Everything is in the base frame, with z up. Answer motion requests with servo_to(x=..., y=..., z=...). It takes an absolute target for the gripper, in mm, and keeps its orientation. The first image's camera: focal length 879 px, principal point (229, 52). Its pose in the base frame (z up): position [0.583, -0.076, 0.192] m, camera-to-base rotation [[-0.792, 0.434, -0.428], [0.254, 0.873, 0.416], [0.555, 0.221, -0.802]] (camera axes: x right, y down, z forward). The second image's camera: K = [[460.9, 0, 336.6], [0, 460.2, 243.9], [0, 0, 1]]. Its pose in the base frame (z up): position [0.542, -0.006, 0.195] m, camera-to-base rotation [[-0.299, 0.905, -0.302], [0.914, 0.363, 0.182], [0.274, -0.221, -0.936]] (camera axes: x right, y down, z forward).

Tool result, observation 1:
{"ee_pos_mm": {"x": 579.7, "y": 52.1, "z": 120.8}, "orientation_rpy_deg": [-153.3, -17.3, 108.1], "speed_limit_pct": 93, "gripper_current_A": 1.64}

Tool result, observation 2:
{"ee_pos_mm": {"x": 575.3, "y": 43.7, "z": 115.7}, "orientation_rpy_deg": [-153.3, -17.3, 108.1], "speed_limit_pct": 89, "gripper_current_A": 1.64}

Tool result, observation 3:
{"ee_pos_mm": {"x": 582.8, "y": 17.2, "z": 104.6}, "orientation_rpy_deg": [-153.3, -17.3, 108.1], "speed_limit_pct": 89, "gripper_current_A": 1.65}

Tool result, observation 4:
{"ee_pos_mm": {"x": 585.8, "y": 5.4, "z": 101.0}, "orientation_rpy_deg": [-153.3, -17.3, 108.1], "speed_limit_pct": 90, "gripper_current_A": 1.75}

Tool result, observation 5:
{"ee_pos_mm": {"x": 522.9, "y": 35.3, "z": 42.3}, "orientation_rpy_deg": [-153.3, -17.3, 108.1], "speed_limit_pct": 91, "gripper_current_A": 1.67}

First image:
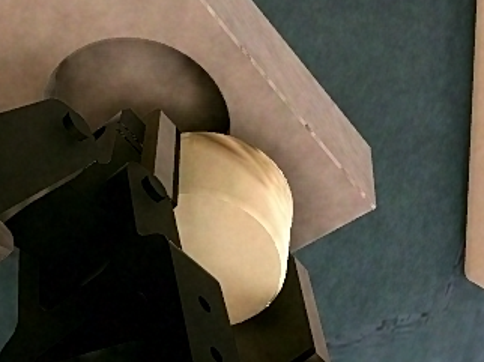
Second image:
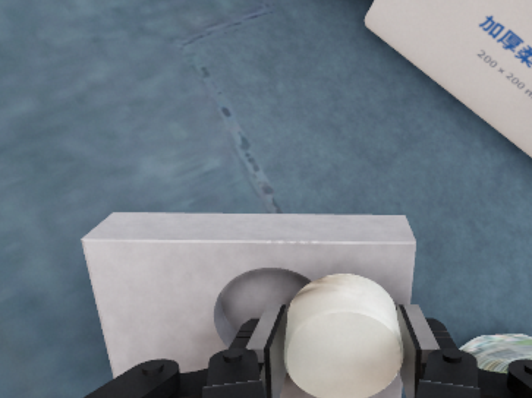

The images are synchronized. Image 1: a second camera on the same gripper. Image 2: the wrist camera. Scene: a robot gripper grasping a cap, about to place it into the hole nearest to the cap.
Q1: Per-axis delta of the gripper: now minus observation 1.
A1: {"x": -56.8, "y": -16.8, "z": -78.5}

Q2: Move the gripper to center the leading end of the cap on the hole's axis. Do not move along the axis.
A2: servo_to(x=531.2, y=13.4, z=35.2)

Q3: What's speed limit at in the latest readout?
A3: 91%
